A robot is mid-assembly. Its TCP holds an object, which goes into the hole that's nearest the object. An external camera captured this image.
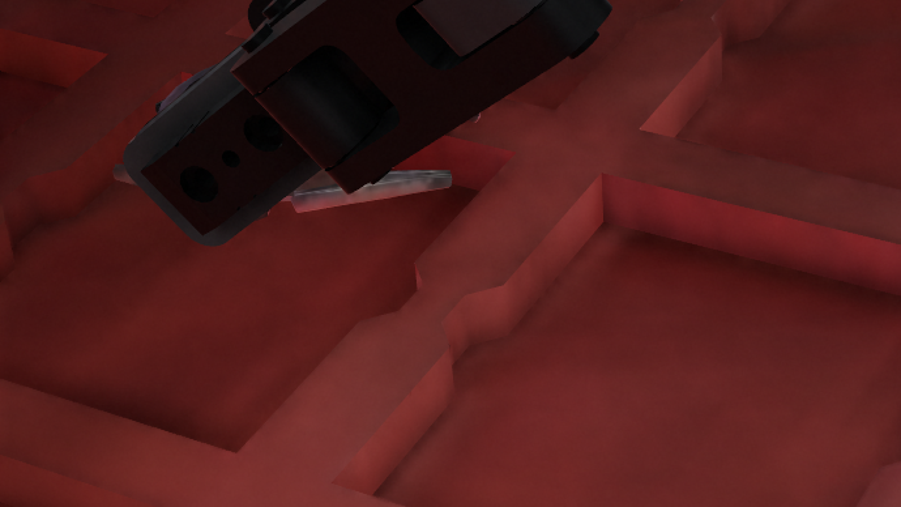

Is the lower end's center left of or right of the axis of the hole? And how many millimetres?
right, 18.1 mm
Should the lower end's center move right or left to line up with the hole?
left
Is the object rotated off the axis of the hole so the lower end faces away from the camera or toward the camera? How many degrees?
toward, 4 deg
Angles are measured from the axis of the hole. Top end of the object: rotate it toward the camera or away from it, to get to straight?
Toward
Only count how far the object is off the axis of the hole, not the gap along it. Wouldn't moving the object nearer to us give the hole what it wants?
Yes
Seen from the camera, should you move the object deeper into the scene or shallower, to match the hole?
Shallower
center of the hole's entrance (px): [204, 240]
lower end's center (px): [300, 154]
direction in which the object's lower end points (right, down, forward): [0.09, 0.85, 0.52]
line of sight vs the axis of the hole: 56 deg
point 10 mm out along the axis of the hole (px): [197, 192]
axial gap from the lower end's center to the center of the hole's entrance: 13.8 mm
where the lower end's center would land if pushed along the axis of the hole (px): [308, 221]
